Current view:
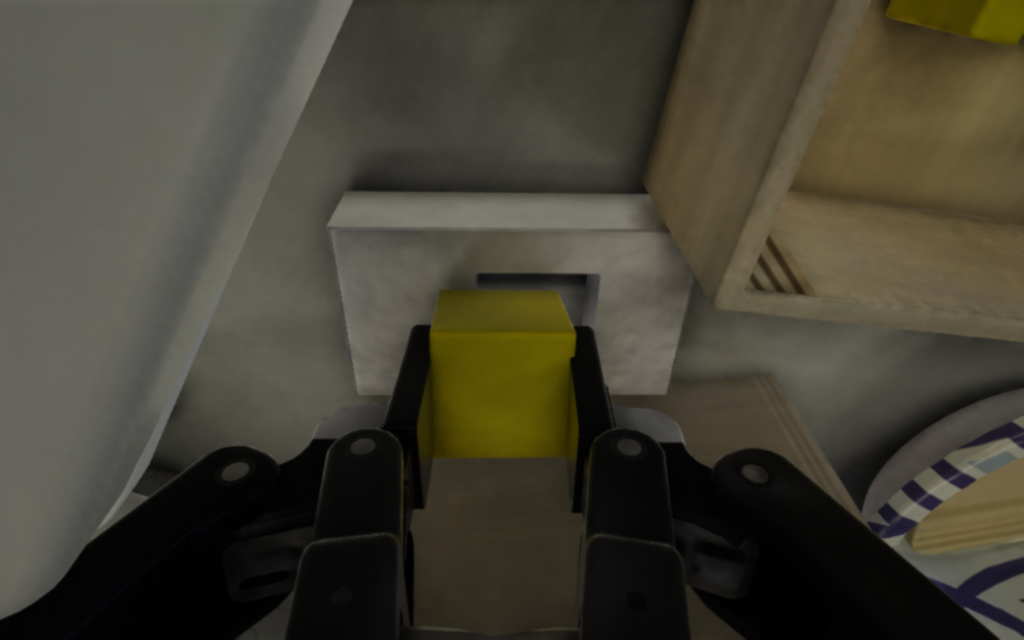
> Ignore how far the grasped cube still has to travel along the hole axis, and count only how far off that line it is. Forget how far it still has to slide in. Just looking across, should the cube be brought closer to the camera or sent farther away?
closer
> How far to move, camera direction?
1.2 mm toward the camera.
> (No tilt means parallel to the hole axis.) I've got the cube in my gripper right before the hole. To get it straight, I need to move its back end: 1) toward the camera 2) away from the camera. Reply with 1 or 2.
2
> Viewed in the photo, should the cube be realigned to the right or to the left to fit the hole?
Right
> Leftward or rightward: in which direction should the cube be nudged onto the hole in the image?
Rightward
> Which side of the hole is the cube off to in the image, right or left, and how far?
Left, 10.3 mm
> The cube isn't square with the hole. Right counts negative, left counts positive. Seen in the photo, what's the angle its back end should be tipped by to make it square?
2°
